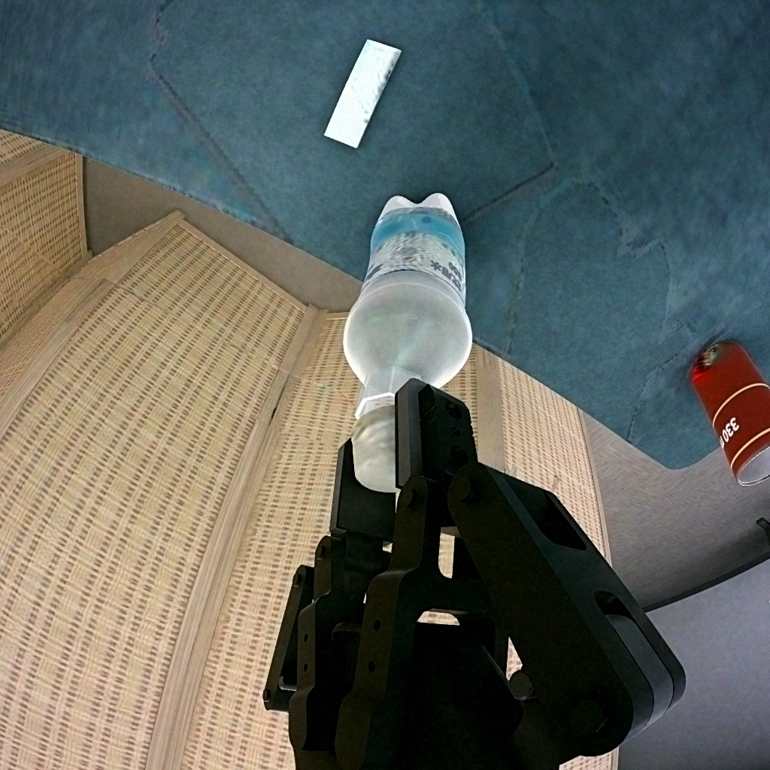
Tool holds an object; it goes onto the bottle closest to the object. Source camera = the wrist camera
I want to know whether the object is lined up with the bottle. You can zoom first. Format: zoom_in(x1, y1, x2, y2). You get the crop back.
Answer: zoom_in(300, 350, 450, 500)
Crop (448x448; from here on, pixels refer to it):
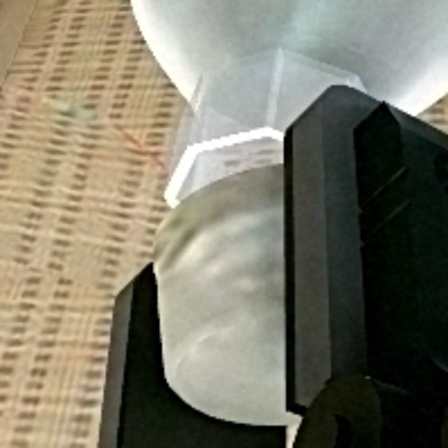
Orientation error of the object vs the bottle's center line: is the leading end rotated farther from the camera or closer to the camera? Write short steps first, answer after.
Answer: If it were straight, the object would be seen about 52° from end-on
It's seen about 57° from end-on
Its tail end leans 57 - 52 = 5° farther from the camera, so its leading end points closer to the camera
So: closer
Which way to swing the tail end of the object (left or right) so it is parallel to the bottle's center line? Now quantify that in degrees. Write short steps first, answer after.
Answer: Leading end at (287, 243)
10 mm back along its center line: (297, 316)
If it were straight, that would be at (278, 312)
The difference has a component of 19.6 px right
At about 8.92 px/mm, that's 19.6 / 8.92 = 2.2 mm
Its tail end leans asin(2.2 / 10) = 13° that way, so its leading end points left
So: left, 13 degrees
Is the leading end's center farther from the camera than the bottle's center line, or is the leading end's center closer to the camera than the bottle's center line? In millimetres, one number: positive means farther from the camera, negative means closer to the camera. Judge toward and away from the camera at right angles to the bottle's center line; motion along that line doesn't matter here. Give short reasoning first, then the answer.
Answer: Leading end at (287, 243), bottle at (271, 203)
Gap along the axis ≈ 5.1 mm
Pushed straight on, it lands at (291, 210)
Its miss has a component of 4.3 px farther from the camera
Scale that way ≈ 5.28 px/mm
Offset = 4.3 / 5.28 = 0.8 mm
So: 0.8
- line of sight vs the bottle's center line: 50 degrees
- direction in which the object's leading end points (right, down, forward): [-0.10, -0.76, 0.64]
